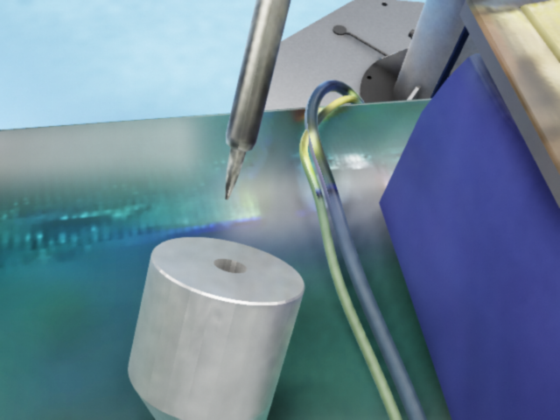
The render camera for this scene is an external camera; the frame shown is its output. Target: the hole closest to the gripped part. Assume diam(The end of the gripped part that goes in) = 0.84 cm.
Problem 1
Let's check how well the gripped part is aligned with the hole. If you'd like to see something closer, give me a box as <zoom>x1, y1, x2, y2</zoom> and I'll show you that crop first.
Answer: <zoom>60, 20, 320, 280</zoom>
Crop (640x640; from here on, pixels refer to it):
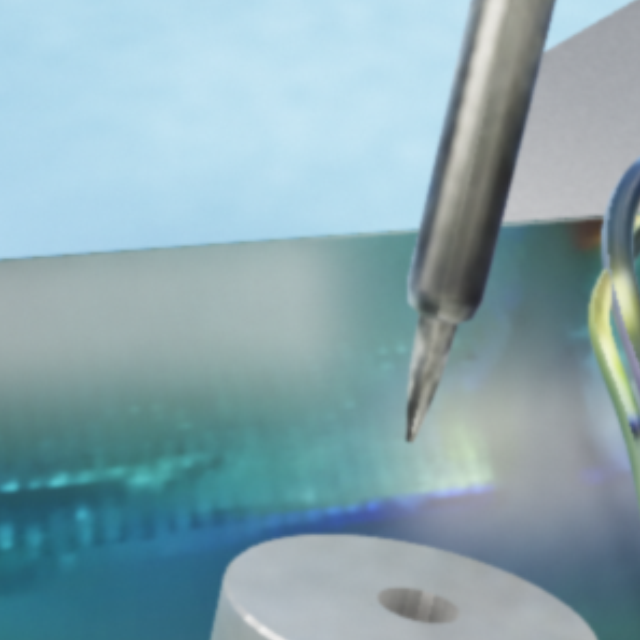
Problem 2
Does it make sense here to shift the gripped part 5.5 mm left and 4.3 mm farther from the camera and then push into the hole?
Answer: No. That move goes the wrong way. Shift the gripped part 5.5 mm right and 4.3 mm farther from the camera. Then guide it straight in.
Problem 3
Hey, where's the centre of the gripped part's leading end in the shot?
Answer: [409, 441]
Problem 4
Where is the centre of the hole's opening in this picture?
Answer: [418, 605]
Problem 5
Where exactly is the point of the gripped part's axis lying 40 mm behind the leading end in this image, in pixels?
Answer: [495, 79]
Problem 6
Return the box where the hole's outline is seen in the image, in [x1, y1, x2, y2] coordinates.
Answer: [377, 587, 459, 623]
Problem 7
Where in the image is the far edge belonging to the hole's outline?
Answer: [421, 590]
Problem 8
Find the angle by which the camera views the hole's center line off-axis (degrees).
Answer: 69°
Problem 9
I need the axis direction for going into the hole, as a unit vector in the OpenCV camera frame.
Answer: [-0.25, 0.94, 0.23]
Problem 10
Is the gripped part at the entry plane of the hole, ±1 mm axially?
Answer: No
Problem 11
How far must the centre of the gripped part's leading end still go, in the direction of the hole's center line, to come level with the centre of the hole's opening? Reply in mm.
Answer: 20.3 mm
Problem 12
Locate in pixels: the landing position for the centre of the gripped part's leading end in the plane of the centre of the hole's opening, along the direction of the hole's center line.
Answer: [370, 607]
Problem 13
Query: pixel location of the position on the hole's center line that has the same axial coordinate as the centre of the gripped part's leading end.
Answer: [458, 444]
